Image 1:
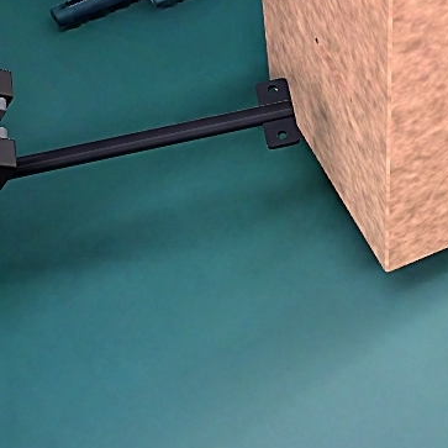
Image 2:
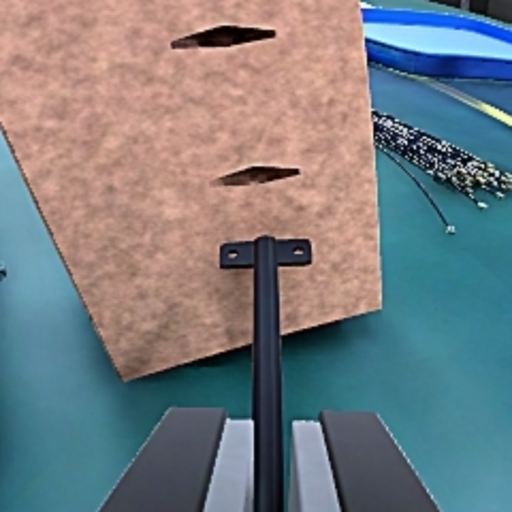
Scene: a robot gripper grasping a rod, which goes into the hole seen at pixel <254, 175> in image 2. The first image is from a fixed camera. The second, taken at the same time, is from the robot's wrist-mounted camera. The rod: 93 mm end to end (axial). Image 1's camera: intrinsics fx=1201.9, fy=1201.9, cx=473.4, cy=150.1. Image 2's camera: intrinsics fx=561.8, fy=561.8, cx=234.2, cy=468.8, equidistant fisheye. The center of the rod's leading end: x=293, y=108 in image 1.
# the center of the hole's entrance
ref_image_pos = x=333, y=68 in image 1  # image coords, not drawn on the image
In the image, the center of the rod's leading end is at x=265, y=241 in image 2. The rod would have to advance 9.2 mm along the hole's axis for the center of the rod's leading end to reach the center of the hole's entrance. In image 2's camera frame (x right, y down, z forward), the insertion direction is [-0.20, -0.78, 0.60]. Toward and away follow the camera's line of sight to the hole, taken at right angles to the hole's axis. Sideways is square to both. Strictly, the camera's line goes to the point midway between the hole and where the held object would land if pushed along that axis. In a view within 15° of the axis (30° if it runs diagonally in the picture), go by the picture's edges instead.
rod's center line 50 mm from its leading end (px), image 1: x=67, y=156
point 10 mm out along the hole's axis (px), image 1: x=291, y=83
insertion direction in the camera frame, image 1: [0.87, -0.34, 0.36]
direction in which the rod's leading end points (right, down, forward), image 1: [0.97, -0.22, 0.13]
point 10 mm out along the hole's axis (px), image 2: x=266, y=195
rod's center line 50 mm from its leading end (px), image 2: x=267, y=455
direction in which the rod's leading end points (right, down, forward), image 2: [0.03, -0.87, 0.49]
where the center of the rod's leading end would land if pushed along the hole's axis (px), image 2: x=254, y=221
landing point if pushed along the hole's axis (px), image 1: x=331, y=95
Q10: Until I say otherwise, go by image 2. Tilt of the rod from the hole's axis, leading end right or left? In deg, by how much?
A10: right, 15.5 degrees
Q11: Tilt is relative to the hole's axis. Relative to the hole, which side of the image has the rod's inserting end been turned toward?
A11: Right
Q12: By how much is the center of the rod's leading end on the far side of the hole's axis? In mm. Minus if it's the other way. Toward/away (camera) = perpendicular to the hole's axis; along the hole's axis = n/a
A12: 10
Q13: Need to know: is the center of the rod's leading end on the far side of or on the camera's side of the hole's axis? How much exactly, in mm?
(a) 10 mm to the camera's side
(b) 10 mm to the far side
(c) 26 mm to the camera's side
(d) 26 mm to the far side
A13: b
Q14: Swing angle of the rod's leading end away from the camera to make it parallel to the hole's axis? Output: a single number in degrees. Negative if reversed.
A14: 1.5
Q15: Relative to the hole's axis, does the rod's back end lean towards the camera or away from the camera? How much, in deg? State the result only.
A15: away, 1.5 degrees
